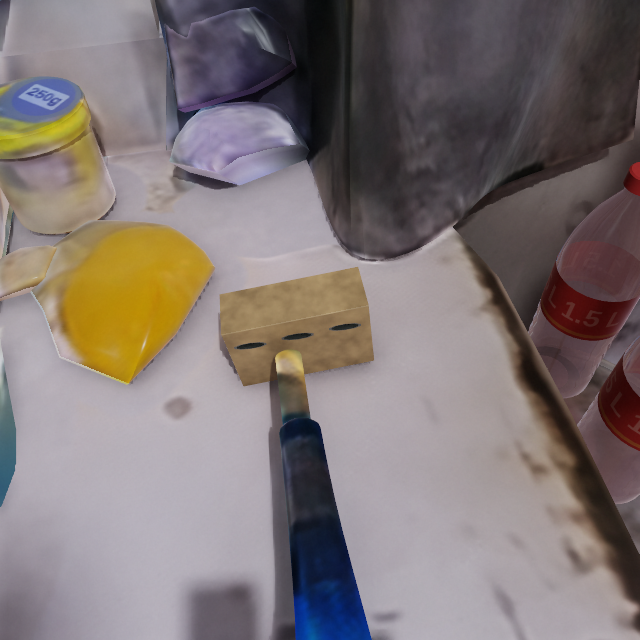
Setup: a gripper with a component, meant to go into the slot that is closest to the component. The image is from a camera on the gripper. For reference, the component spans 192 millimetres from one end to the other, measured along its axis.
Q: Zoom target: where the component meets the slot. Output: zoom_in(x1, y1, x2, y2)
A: zoom_in(220, 330, 320, 430)
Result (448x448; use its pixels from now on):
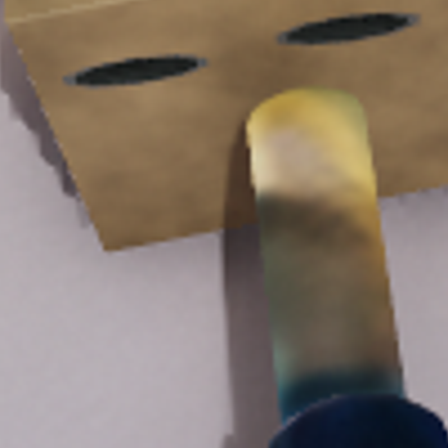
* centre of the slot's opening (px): (347, 28)
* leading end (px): (301, 88)
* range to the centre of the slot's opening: 28.9 cm
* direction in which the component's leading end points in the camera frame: [-0.13, -0.63, 0.76]
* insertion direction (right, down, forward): [-0.14, -0.75, 0.65]
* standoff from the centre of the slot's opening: 6.0 mm
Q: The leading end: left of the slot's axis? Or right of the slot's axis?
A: left
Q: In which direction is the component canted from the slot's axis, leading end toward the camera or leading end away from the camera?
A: away
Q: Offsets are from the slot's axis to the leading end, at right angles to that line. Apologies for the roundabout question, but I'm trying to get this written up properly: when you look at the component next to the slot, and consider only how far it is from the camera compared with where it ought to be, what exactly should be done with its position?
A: Move it closer to the camera
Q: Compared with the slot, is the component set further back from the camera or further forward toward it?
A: Further back
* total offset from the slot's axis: 6.4 mm
